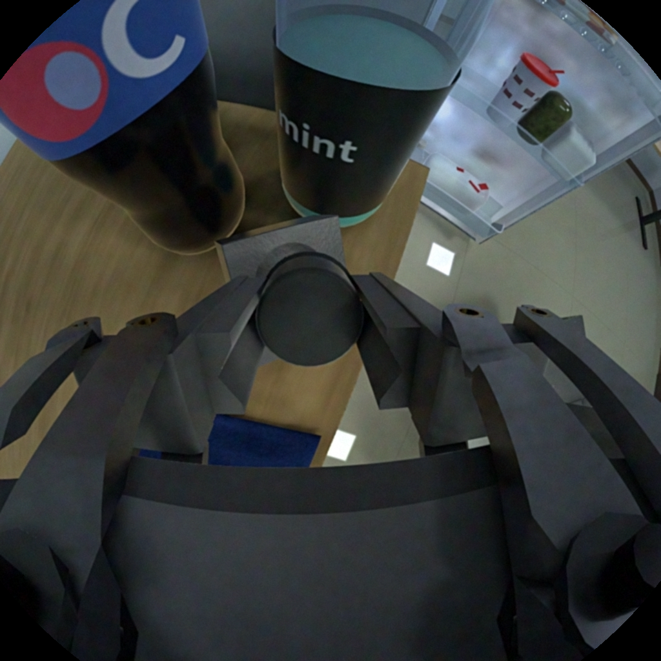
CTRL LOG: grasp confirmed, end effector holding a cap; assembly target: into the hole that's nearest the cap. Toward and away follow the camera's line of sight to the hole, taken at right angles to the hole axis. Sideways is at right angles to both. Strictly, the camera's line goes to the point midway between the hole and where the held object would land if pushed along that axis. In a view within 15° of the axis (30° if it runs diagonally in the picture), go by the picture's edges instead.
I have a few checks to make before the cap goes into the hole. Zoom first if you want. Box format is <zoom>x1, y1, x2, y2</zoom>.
<zoom>180, 170, 390, 380</zoom>
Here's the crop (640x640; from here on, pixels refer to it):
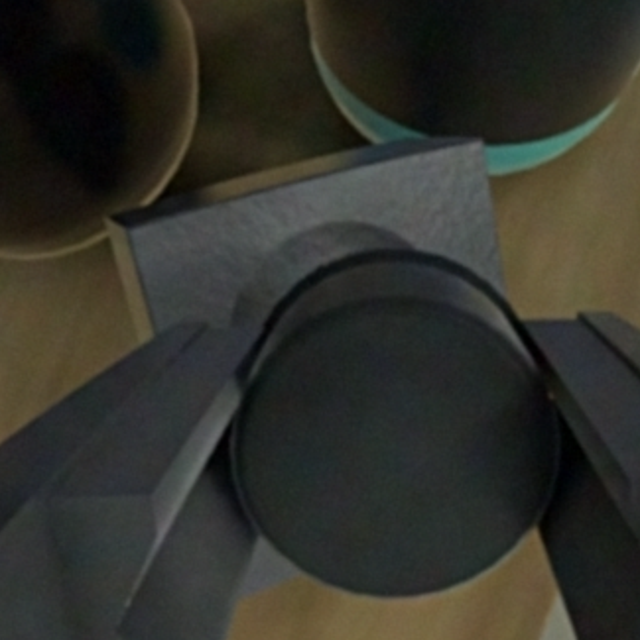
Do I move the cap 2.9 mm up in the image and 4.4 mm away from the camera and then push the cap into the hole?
Not yet. Tilt the cap's rear end 14 degrees up in the image and 19 degrees away from the camera, pivoting on its leading end. Then make that move, and guide it straight in.
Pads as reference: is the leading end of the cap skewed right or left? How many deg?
Left, 1 degree
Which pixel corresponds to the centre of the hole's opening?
(342, 338)
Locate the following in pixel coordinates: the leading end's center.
(392, 390)
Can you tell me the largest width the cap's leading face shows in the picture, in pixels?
288 px
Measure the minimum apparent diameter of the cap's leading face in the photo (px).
273 px
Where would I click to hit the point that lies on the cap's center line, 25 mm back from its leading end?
(396, 461)
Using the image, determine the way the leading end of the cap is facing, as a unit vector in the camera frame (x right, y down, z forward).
[-0.09, -0.40, 0.91]
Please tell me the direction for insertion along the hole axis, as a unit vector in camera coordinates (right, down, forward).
[-0.47, -0.35, 0.81]
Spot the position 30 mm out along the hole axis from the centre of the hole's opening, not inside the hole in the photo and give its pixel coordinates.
(422, 382)
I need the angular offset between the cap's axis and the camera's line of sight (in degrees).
17 degrees
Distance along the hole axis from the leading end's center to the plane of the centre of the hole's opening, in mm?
31.8 mm
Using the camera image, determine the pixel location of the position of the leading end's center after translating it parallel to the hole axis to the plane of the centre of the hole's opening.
(312, 341)
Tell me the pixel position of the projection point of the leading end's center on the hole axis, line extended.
(428, 386)
